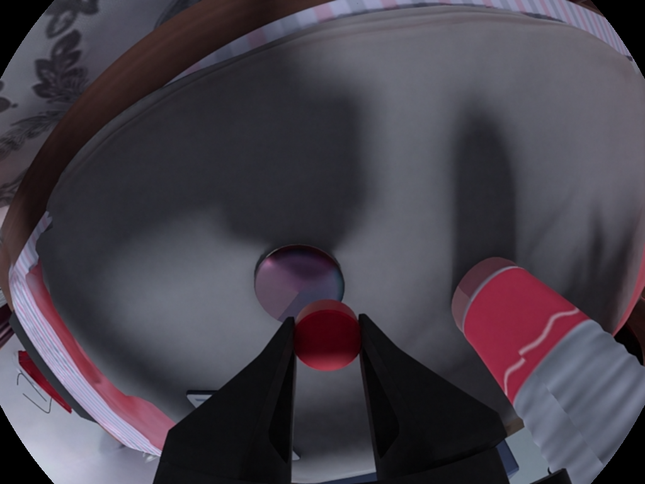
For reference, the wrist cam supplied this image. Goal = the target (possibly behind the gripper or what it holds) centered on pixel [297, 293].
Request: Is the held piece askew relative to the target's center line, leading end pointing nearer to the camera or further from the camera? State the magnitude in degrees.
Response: further, 13°

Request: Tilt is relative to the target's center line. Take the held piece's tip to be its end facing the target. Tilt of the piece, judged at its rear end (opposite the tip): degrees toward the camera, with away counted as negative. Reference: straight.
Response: 13°
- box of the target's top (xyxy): [255, 252, 341, 326]
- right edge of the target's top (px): (341, 294)
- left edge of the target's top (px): (255, 290)
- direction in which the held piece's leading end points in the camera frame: [-0.01, -0.10, 1.00]
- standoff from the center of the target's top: 33.4 mm
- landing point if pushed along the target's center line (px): (324, 293)
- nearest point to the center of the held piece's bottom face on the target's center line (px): (293, 328)
